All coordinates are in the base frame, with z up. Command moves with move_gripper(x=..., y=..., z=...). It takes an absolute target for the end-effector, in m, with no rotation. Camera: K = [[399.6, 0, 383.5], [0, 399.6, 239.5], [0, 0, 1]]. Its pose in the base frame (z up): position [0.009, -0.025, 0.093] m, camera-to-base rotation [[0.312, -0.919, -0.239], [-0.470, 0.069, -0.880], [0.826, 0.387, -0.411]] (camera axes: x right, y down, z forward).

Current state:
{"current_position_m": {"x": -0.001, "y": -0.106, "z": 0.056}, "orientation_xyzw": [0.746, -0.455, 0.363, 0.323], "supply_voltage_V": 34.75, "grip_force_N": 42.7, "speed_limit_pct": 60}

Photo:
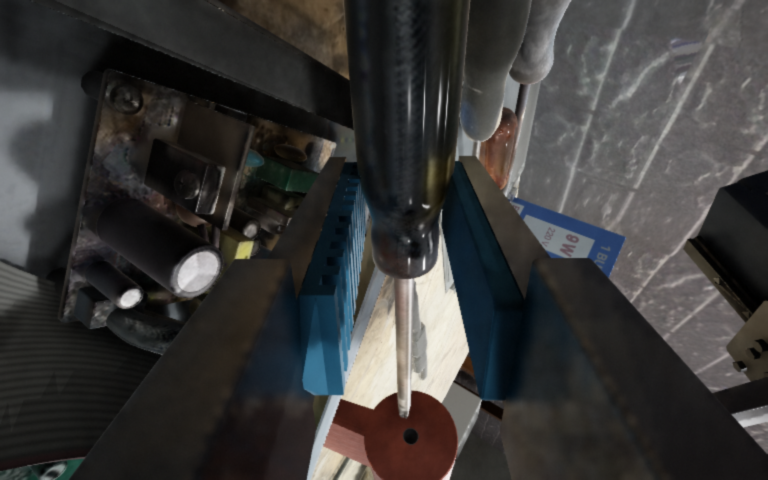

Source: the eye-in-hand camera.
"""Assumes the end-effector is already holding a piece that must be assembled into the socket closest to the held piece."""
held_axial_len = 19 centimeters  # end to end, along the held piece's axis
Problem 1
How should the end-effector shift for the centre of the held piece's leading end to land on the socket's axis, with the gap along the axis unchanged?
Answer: move_gripper(x=-0.003, y=-0.104, z=0.061)
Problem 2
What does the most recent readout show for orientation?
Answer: [0.746, -0.455, 0.363, 0.323]
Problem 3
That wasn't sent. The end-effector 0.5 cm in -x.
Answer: move_gripper(x=-0.006, y=-0.106, z=0.056)
